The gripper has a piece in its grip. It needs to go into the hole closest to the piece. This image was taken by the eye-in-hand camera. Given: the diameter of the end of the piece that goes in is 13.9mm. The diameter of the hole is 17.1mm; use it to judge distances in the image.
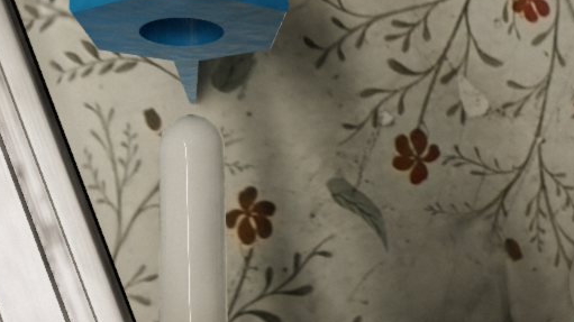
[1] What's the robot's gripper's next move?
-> Tilt the piece's back end 8° towards the camera, pivoting on its leading end. Move the piece 2.0 mm left and 1.7 mm towards the camera. Then slide it straight in.
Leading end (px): (191,114)
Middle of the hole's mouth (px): (181,33)
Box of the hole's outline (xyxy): [139, 17, 224, 45]
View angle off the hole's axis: 71°
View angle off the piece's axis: 88°
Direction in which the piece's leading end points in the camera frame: [-0.01, -1.00, -0.05]
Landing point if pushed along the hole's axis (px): (191,35)
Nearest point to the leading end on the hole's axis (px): (181,112)
